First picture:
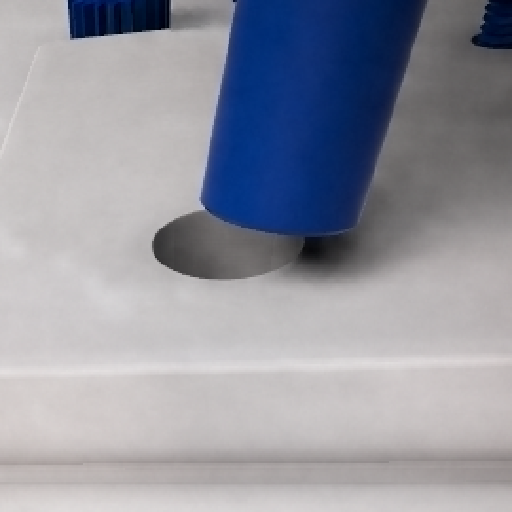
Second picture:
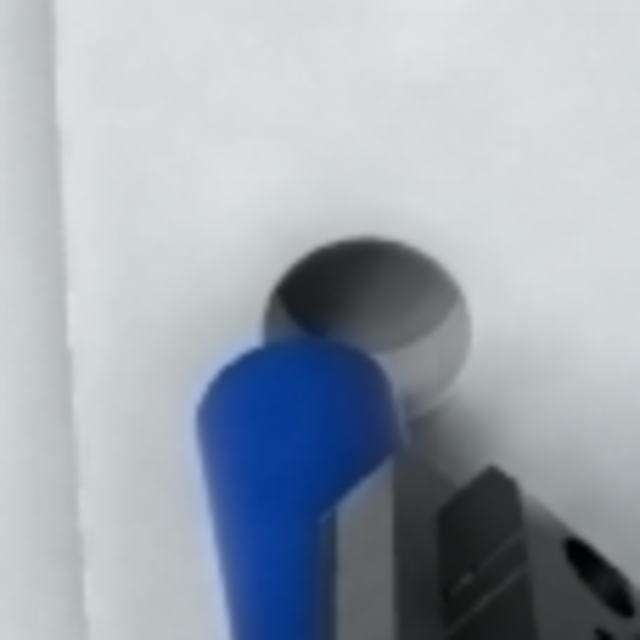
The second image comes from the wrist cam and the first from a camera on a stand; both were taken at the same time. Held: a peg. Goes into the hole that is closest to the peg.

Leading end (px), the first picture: (277,212)
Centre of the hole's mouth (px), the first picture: (226,240)
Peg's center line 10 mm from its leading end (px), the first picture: (303,104)
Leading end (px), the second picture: (296,417)
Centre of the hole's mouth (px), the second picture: (367,334)
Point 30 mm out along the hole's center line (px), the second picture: (364,523)
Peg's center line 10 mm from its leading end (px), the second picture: (314,495)
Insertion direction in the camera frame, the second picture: [0.00, -0.35, 0.94]
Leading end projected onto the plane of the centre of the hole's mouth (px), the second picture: (298,384)
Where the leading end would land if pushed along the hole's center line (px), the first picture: (272,262)

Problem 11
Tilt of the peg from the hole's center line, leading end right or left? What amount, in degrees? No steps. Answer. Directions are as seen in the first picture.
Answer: 8° left

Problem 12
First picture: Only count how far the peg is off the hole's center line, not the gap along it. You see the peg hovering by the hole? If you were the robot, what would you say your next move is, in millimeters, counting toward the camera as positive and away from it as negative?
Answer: -5.2 mm

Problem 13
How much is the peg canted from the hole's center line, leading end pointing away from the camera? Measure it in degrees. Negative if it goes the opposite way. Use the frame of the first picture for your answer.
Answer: -11

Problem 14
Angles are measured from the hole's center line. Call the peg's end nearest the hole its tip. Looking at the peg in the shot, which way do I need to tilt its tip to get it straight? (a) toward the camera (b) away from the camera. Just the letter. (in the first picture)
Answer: b

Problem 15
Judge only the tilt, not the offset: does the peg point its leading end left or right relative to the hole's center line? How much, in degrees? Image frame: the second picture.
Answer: 10° left

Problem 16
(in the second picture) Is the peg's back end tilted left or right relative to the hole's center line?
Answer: Right
